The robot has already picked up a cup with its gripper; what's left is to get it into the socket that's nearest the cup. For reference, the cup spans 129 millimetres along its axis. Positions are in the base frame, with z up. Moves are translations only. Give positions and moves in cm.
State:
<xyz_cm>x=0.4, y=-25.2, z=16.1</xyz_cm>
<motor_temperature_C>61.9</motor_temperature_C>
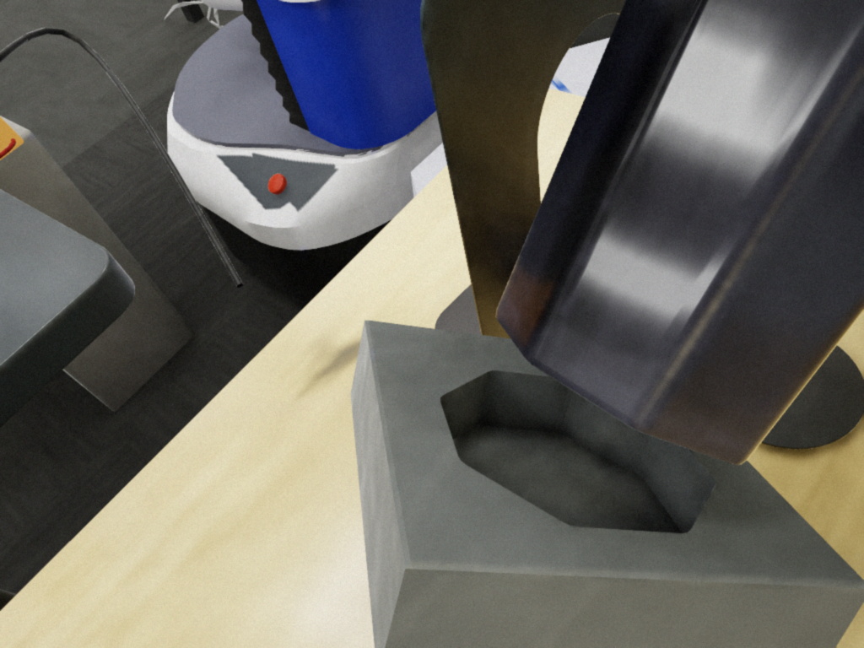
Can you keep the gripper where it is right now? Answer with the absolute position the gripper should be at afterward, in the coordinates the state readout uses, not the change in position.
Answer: x=0.4, y=-25.2, z=16.1
